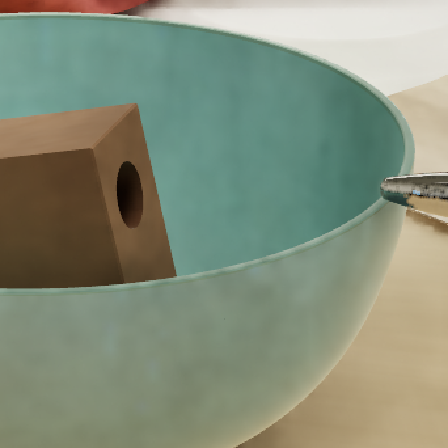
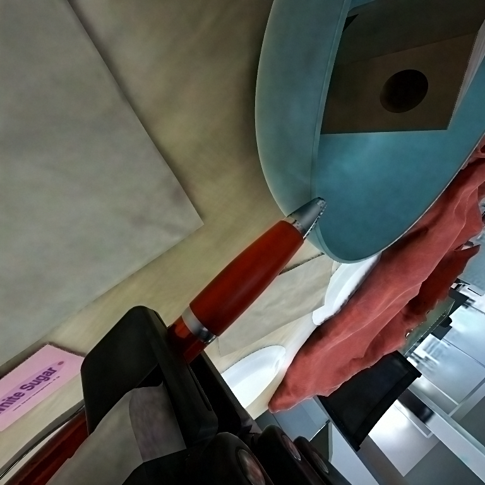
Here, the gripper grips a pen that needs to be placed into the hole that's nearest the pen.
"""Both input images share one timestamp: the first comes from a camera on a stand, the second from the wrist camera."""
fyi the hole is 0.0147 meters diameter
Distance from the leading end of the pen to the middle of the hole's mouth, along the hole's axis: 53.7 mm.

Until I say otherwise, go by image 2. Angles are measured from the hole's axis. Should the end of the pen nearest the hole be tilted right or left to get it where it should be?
left
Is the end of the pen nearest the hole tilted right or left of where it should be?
right
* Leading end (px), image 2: (322, 201)
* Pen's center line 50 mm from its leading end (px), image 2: (209, 314)
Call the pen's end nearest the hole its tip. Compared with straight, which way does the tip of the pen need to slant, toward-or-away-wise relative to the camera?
Away from the camera
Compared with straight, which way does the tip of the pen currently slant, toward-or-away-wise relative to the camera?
Toward the camera
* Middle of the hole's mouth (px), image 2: (402, 92)
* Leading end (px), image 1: (381, 188)
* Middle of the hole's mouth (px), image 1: (130, 195)
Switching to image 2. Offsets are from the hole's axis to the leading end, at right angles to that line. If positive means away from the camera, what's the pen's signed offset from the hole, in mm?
+4.6 mm
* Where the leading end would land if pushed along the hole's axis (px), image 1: (138, 210)
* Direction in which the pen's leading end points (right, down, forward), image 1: [-0.91, -0.11, 0.40]
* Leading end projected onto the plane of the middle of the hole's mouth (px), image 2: (386, 102)
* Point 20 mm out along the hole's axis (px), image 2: (380, 127)
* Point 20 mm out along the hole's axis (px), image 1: (217, 186)
